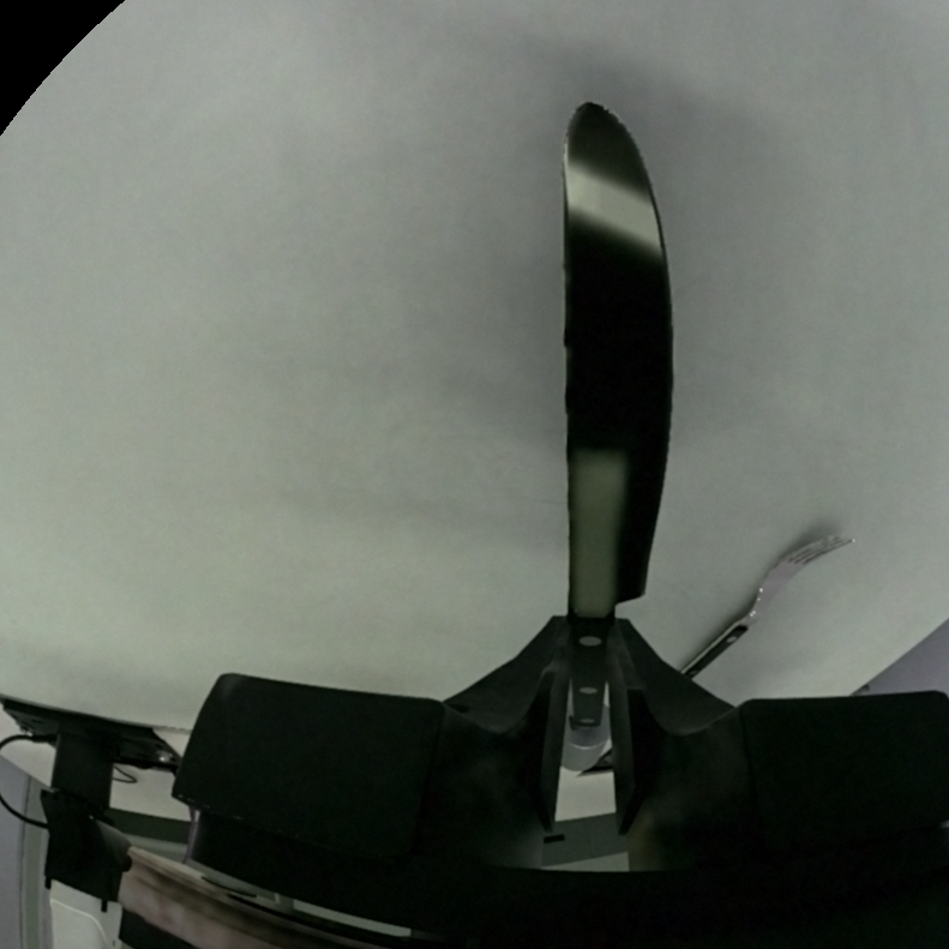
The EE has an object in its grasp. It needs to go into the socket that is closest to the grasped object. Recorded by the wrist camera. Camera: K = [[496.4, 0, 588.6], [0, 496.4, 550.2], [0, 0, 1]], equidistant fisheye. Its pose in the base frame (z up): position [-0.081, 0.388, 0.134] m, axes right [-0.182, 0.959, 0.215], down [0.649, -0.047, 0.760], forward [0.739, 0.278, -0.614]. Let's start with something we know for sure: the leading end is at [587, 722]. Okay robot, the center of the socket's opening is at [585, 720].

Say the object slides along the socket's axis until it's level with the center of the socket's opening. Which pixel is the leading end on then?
[586, 723]

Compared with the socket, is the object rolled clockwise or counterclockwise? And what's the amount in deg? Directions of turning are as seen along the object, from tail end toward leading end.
13.5 deg clockwise

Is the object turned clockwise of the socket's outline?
Yes.

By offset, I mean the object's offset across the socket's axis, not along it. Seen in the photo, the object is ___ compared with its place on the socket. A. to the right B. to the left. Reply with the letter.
A

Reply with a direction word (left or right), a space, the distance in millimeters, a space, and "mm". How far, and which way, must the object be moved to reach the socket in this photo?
left 1 mm

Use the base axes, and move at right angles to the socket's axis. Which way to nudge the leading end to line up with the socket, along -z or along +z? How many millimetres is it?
2 mm -z

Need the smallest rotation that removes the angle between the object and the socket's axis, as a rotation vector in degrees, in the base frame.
[0, -5, -7]

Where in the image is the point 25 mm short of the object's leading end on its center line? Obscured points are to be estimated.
[587, 708]

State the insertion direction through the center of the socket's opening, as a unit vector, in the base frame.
[1.00, 0.06, 0.00]

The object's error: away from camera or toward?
Toward the camera.

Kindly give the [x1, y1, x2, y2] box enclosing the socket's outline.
[567, 710, 602, 731]

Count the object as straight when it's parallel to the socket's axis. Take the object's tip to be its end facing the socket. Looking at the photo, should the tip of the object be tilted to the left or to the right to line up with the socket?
To the left.

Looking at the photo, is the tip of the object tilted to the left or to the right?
To the right.

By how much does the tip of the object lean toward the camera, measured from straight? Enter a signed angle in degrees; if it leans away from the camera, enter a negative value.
-7.6°

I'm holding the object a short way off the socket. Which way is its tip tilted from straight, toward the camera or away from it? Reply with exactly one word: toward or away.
away

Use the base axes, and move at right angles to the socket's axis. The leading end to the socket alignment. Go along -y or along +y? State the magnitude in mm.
0 mm

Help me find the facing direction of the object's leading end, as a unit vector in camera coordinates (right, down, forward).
[-0.02, 0.56, 0.83]
